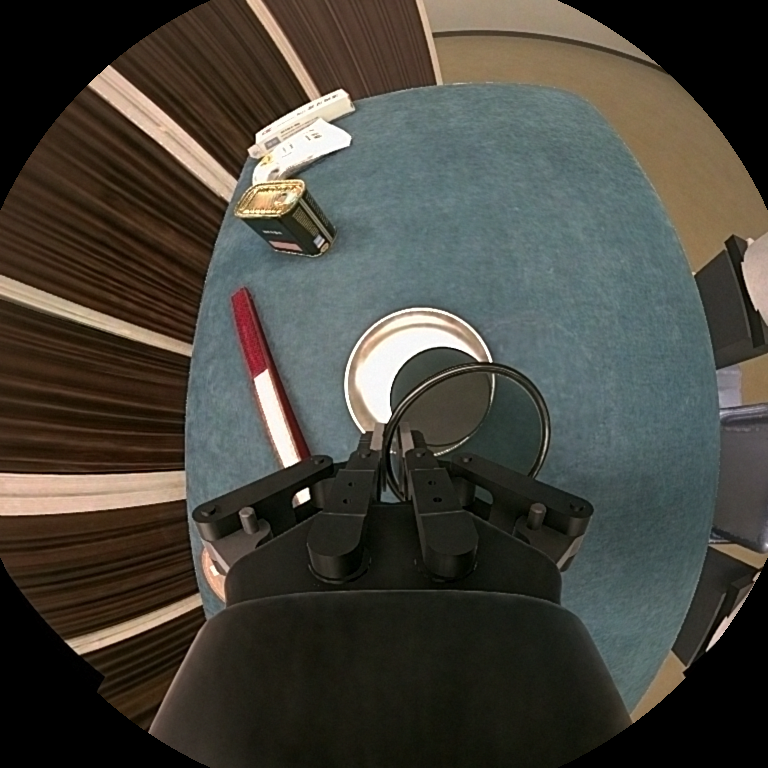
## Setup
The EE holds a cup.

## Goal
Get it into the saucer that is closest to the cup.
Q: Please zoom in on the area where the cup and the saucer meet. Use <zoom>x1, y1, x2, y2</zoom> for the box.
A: <zoom>300, 250, 600, 550</zoom>
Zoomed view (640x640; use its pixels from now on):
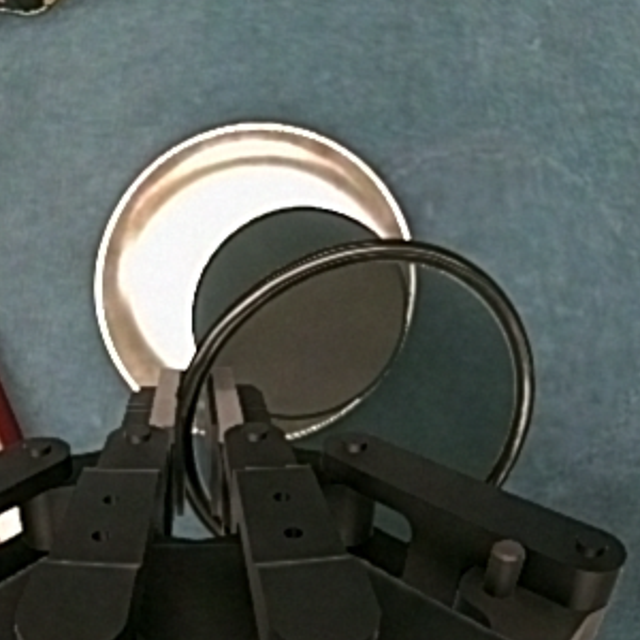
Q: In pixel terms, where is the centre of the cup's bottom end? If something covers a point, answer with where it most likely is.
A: (300, 315)
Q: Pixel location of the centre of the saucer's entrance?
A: (250, 276)
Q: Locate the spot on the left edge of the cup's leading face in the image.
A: (189, 327)
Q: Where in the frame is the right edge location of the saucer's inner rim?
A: (410, 269)
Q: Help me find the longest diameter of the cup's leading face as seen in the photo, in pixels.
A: 220
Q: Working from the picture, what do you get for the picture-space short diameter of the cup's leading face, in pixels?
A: 206
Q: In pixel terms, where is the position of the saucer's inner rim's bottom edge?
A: (252, 437)
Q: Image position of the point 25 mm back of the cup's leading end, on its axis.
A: (314, 336)
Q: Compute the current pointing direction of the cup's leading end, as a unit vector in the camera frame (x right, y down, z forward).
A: [0.00, -0.25, 0.97]
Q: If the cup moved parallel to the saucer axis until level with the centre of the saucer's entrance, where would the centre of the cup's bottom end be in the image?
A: (304, 321)
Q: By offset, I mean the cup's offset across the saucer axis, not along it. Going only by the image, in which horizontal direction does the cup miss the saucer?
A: Rightward
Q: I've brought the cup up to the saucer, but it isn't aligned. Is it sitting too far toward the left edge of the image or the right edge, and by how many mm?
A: The right edge, 22.4 mm
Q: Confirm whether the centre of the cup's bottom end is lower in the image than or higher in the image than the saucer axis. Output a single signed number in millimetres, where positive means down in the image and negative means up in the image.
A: 19.6
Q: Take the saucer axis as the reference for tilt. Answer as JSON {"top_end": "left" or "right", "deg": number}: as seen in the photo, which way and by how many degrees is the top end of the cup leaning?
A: {"top_end": "right", "deg": 14.0}
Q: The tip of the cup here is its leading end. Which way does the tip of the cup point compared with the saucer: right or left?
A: Left
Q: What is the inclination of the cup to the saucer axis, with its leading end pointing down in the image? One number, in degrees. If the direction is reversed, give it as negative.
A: -23.1
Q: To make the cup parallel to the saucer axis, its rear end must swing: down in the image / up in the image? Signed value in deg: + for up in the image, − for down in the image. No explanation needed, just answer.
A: 23.1
